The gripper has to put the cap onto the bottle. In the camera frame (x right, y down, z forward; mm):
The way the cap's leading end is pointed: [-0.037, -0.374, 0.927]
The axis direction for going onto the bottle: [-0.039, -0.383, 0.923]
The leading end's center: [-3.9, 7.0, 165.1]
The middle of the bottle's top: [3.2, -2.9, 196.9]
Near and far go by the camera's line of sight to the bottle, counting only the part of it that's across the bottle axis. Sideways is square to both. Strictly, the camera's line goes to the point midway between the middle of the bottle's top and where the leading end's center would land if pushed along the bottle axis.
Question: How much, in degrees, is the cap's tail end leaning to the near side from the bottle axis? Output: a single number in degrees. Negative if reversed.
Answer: 0.6
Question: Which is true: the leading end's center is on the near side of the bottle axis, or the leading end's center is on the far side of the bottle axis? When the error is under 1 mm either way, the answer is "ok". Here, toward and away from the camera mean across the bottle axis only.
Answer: Near side
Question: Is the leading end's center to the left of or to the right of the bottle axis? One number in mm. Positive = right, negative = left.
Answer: -8.1
